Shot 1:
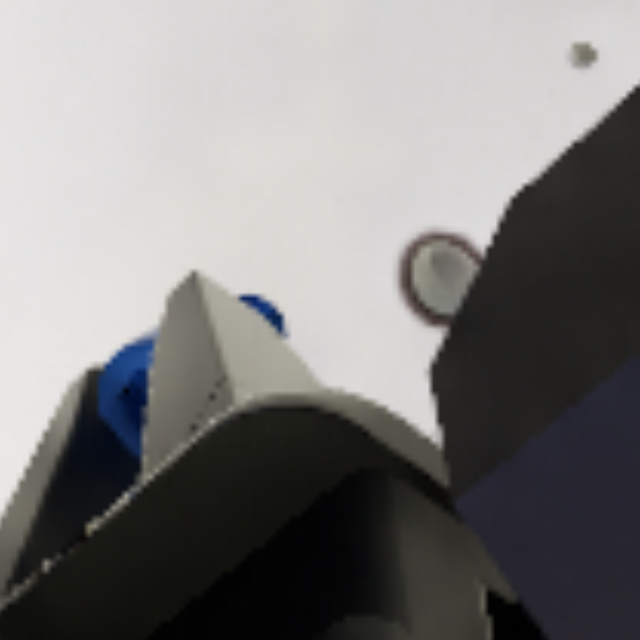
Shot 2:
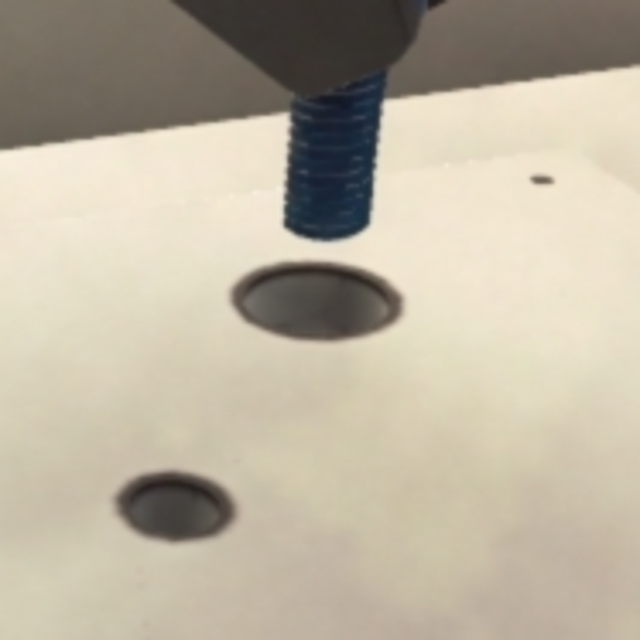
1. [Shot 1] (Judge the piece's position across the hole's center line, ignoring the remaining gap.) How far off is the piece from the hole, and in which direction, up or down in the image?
1.0 mm up

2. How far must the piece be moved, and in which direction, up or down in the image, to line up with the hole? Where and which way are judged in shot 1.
1.0 mm down

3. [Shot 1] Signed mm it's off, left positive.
14.0 mm

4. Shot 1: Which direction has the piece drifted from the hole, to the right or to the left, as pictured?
It has drifted to the left.
